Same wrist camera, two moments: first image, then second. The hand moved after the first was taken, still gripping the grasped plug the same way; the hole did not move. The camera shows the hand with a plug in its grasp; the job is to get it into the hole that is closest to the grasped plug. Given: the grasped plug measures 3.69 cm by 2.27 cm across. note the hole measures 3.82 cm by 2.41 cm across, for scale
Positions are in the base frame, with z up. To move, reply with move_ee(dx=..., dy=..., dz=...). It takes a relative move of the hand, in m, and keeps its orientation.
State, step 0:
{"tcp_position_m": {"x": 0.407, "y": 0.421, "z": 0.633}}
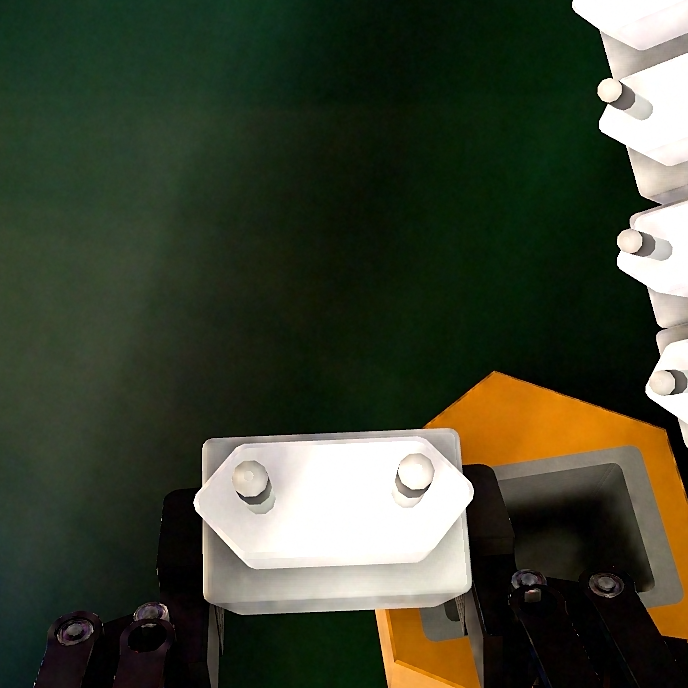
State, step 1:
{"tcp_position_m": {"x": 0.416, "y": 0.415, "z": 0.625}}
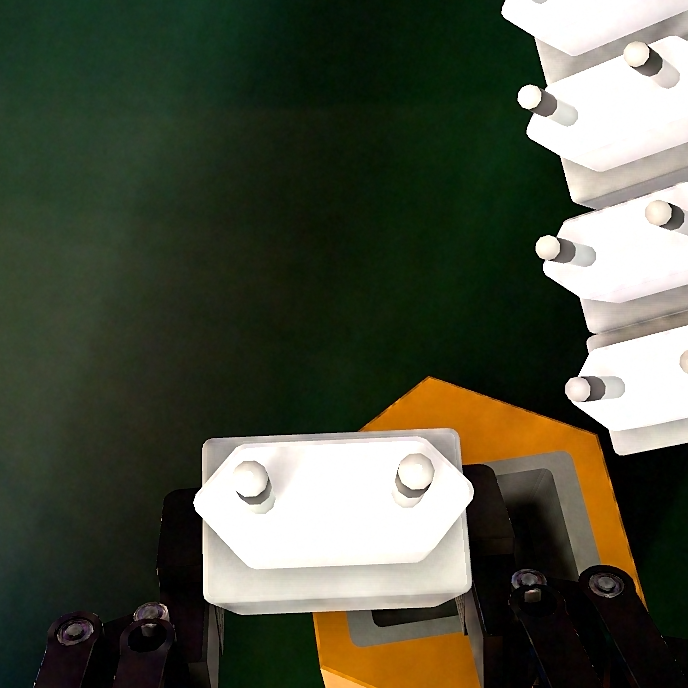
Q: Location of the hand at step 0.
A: {"x": 0.407, "y": 0.421, "z": 0.633}

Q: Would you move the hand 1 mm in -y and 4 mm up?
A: move_ee(dx=0.000, dy=-0.001, dz=0.004)
